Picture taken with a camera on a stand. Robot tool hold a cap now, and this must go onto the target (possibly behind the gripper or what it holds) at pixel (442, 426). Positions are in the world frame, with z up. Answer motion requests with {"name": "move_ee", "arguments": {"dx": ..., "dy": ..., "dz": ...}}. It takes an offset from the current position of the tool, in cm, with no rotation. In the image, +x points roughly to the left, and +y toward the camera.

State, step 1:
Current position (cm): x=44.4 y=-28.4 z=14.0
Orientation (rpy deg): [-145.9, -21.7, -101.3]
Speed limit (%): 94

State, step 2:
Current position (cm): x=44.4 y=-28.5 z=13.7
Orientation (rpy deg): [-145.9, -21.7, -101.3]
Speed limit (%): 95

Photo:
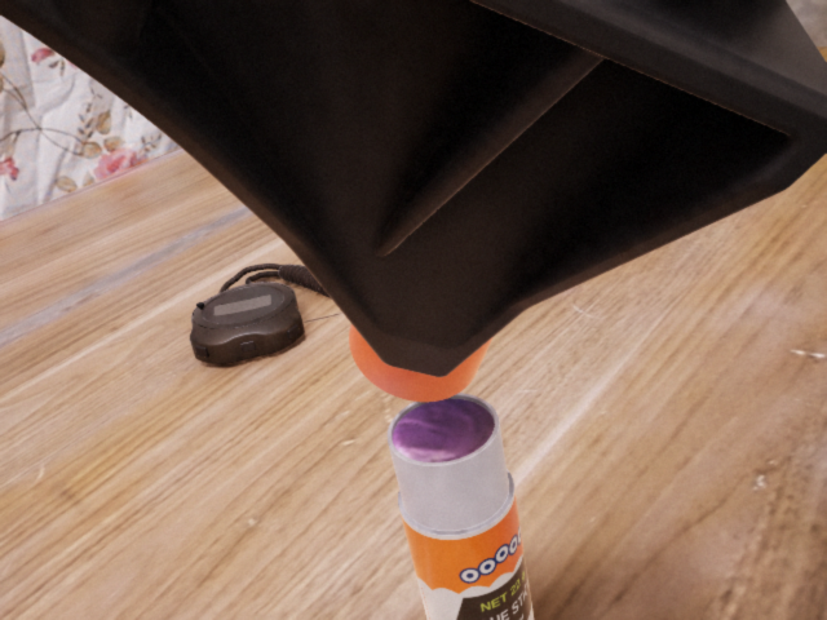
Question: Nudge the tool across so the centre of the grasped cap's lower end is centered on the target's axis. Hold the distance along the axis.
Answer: {"name": "move_ee", "arguments": {"dx": -0.2, "dy": 0.0, "dz": 0.0}}

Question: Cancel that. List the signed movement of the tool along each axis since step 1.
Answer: x=0.0 y=-0.1 z=-0.3

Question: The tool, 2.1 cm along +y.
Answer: {"name": "move_ee", "arguments": {"dx": 0.0, "dy": 2.1, "dz": 0.0}}
